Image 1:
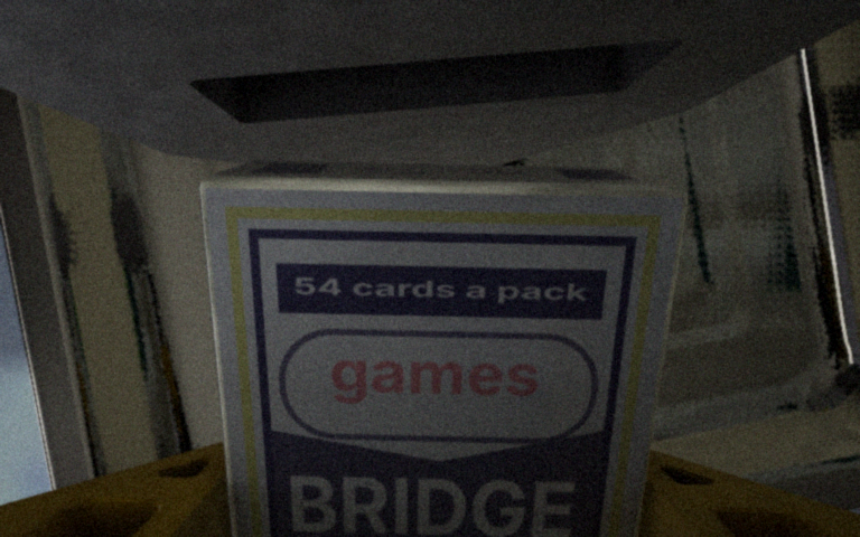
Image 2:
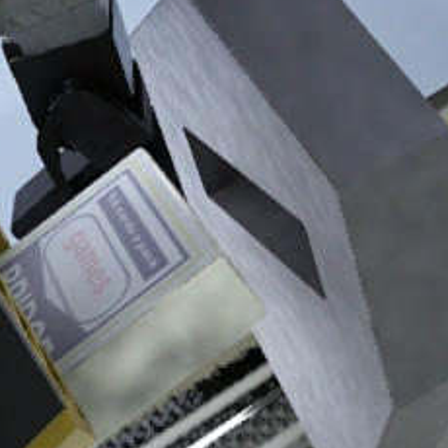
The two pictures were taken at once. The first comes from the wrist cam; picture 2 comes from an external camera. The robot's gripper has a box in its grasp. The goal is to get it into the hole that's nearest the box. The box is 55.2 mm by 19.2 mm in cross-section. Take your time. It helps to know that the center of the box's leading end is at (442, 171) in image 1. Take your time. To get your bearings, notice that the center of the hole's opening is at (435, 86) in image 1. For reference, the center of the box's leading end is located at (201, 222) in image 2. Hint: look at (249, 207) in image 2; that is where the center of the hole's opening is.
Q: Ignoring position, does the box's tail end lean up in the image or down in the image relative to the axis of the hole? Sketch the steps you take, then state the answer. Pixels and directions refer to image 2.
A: Leading end at (201, 222)
30 mm back along its center line: (92, 307)
If it were straight, that would be at (79, 288)
The difference has a component of 22.4 px down in the image
At about 4.68 px/mm, that's 22.4 / 4.68 = 4.8 mm
Its tail end leans asin(4.8 / 30) = 9° that way, so its leading end points up in the image
=> down
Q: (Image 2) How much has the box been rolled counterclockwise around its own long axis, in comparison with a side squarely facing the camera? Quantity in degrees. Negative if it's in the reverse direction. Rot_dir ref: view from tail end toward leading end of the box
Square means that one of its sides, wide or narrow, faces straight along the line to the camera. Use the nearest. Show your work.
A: Across its leading end, its midline runs from (178, 192) to (224, 251)
Square to the camera, that would run from (174, 187) to (228, 257)
So it's rolled about 33° clockwise
=> -33
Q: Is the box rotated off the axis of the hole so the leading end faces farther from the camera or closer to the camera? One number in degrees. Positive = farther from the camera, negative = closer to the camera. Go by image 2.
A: -14
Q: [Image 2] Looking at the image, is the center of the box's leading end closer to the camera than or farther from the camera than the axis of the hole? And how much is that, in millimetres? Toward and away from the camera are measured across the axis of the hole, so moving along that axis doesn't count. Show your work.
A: Image 2: leading end at (201, 222), hole at (249, 207)
Image 1: leading end at (442, 171), hole at (435, 86)
Let g be the gap along the axis, d the offset away from image 2's camera, and s the offset downward in image 2
s ≈ -2.1 mm
In image 2 it looks 10.6 mm out along the axis: 0.96 g + 0.27 d = 10.6
In image 1 it looks -0.1 mm across the axis (right is positive): -0.85 d + 0.53 s = -0.1
Solving: g = 11.4 mm, d = -1.2 mm
=> closer, 1.2 mm
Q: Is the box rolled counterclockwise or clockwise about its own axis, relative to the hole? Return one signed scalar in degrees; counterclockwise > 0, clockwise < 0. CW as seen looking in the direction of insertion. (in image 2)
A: +2
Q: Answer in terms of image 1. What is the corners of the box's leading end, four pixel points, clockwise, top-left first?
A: (192, 176), (248, 159), (635, 167), (694, 187)
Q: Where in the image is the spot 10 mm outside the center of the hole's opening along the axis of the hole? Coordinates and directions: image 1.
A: (442, 163)
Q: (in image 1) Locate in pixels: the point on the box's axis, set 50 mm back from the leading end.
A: (433, 504)
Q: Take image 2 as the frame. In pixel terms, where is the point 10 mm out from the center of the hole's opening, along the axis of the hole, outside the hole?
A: (210, 228)
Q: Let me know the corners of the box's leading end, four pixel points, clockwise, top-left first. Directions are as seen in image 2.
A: (140, 142), (184, 198), (271, 314), (223, 252)
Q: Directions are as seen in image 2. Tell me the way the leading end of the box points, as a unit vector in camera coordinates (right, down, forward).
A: [0.79, -0.61, -0.03]
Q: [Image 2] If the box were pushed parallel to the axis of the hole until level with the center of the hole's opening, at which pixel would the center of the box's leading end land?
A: (246, 198)
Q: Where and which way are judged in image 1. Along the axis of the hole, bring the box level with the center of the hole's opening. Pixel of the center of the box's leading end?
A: (434, 81)
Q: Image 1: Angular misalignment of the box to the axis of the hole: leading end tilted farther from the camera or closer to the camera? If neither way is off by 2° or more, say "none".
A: closer
